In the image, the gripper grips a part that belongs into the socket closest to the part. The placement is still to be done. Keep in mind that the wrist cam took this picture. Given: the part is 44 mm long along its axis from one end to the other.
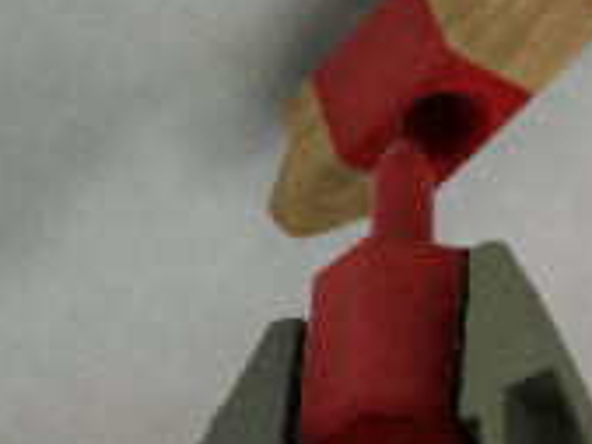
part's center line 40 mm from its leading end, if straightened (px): [513, 430]
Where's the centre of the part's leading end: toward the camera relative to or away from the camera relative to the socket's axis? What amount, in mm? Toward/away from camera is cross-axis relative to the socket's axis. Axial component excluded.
toward, 5 mm
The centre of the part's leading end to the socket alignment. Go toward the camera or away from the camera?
away
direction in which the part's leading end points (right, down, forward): [0.04, -0.67, 0.74]
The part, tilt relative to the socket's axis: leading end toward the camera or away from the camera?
away
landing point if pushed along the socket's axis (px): [392, 116]
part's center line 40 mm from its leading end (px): [397, 429]
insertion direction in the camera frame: [-0.24, -0.69, 0.69]
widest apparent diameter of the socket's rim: 95 px
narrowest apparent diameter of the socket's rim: 63 px
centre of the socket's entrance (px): [440, 128]
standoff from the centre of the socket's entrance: 5 mm
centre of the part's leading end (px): [404, 146]
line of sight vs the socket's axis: 48 degrees
